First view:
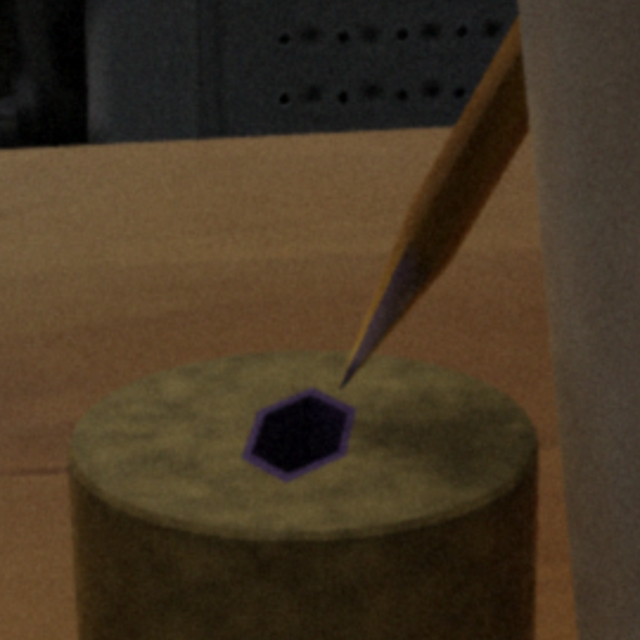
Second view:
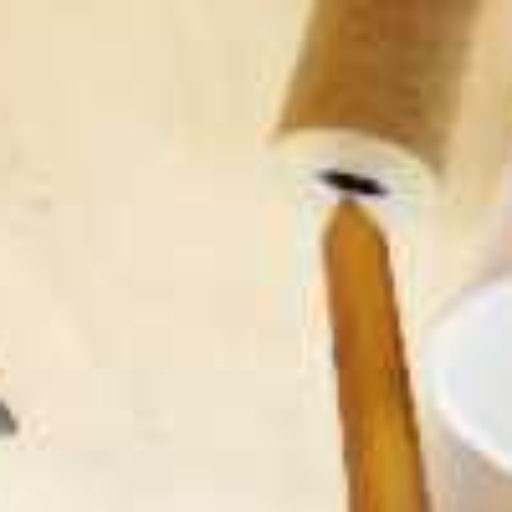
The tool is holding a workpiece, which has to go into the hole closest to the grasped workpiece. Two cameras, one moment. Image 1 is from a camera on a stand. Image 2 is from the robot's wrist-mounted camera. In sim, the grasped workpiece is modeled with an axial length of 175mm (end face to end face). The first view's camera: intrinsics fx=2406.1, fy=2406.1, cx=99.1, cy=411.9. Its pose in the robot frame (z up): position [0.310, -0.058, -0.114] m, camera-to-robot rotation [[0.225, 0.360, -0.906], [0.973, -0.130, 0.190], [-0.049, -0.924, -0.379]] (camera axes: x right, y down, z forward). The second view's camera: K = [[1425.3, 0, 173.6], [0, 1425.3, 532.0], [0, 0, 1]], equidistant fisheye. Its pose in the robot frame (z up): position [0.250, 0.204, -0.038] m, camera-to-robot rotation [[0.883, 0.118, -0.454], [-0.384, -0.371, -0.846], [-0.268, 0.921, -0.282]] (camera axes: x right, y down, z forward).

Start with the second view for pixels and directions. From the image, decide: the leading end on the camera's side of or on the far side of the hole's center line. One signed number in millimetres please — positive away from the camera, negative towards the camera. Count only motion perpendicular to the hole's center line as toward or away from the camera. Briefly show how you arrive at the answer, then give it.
The second view: leading end at [346, 189], hole at [352, 183]
The first view: leading end at [340, 386], hole at [300, 432]
Let g be the gap along the axis, d the offset away from the second view's camera, and s the offset to the right in the second view
s ≈ -0.8 mm
In the second view it looks 1.4 mm out along the axis: 0.85 g + 0.53 d = 1.4
In the first view it looks 3.0 mm across the axis (right is positive): -0.99 d - 0.14 s = 3.0
Solving: g = 3.5 mm, d = -2.9 mm
Final answer: -2.9
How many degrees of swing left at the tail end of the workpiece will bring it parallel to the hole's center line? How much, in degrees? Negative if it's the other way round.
+12
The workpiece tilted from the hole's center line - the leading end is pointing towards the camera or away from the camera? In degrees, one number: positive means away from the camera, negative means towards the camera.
+27
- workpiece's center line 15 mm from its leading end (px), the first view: [429, 234]
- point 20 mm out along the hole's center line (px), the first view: [295, 175]
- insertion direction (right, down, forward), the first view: [0.05, 0.92, 0.38]
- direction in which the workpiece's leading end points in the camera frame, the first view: [-0.35, 0.71, 0.62]
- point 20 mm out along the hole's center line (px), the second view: [329, 271]
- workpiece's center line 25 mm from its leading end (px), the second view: [357, 266]
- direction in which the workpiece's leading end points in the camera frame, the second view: [0.02, -0.73, 0.69]
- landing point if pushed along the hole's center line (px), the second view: [350, 174]
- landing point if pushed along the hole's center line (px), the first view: [341, 429]
